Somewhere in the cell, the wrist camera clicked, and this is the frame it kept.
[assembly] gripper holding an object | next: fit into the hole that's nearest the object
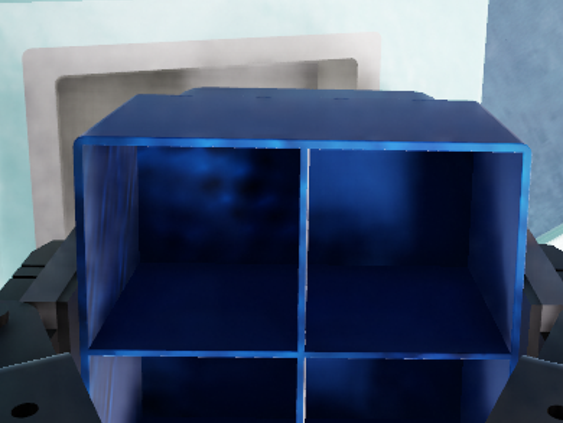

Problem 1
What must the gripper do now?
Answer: Tilt the object's back end 22° right and 6° down in the image, pivoting on its leading end. Move the object 15 mm left. Then slide it straight in.
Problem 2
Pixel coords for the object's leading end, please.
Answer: (306, 227)
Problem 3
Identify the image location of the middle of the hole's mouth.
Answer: (218, 210)
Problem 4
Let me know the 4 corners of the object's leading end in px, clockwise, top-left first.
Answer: (163, 85), (452, 91), (439, 359), (166, 356)
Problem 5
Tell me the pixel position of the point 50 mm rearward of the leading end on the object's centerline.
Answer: (302, 327)
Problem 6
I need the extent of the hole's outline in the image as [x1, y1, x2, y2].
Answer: [54, 57, 358, 370]
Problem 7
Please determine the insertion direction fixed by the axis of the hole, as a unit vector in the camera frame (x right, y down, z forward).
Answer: [-0.39, -0.25, 0.88]
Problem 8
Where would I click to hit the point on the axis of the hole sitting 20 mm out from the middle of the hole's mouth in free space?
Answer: (245, 246)
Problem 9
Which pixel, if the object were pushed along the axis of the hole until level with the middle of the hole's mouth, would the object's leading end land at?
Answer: (282, 202)
